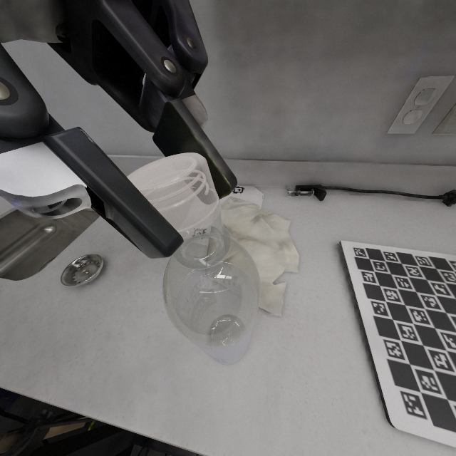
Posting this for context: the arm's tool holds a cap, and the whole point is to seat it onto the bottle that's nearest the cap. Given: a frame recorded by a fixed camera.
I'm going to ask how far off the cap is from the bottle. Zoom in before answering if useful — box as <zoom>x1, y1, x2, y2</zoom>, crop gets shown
<zoom>100, 180, 250, 330</zoom>
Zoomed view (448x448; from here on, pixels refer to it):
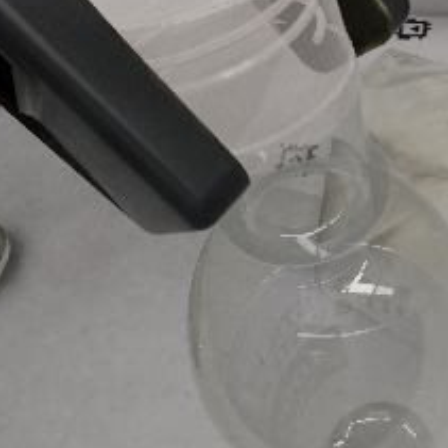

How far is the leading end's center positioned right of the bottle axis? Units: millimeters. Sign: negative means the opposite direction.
-3.7

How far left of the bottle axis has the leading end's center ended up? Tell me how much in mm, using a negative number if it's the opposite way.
3.7

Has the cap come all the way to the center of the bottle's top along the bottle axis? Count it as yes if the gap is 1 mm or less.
No
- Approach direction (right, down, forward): [0.05, 0.69, 0.72]
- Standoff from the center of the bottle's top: 19.9 mm
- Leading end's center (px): (254, 100)
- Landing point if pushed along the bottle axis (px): (282, 188)

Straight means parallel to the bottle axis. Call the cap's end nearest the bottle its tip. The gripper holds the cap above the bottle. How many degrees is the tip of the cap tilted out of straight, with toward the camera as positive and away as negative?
+7°
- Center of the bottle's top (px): (301, 177)
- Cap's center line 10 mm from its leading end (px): (222, 38)
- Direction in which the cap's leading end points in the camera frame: [0.22, 0.72, 0.66]
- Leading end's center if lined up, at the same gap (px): (278, 89)
